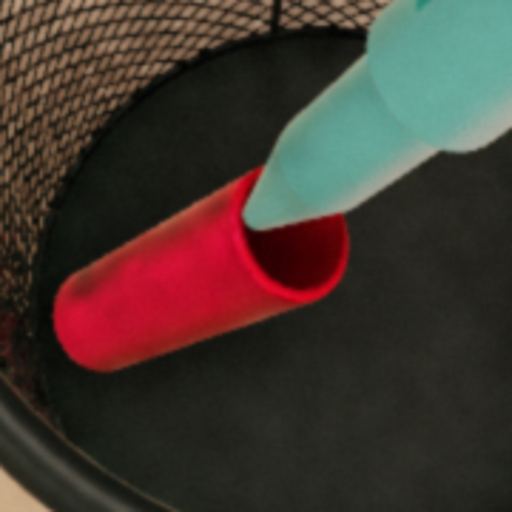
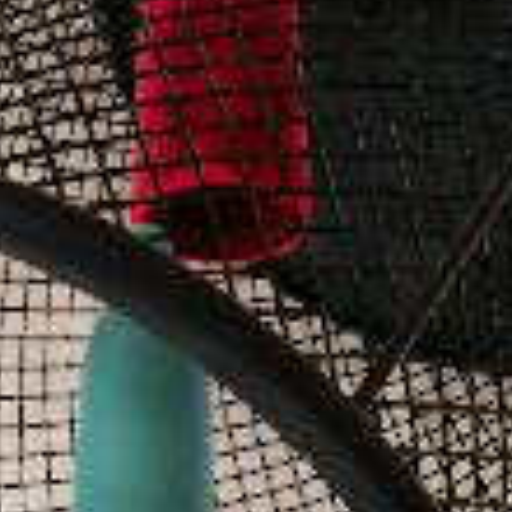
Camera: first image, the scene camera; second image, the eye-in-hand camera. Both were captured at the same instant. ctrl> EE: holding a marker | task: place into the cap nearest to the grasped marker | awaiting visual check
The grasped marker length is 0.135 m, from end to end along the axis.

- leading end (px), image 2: (148, 230)
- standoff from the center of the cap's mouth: 3.5 mm
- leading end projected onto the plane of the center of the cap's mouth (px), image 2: (148, 197)
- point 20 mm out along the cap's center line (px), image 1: (405, 179)
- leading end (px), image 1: (253, 218)
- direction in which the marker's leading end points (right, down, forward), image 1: [-0.54, 0.45, 0.71]
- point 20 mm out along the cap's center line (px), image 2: (222, 417)
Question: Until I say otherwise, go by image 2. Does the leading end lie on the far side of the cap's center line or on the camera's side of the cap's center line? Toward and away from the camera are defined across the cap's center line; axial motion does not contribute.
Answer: camera's side
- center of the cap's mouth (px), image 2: (221, 224)
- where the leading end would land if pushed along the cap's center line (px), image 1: (235, 227)
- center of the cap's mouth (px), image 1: (293, 230)
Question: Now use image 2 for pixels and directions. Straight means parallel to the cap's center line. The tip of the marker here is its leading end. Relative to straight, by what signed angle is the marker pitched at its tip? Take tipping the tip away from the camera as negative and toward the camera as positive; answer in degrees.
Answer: -8°
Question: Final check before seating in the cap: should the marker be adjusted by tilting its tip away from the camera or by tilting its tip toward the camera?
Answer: It should be adjusted by tilting its tip 8° toward the camera.
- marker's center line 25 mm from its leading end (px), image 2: (144, 464)
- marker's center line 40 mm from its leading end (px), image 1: (465, 53)
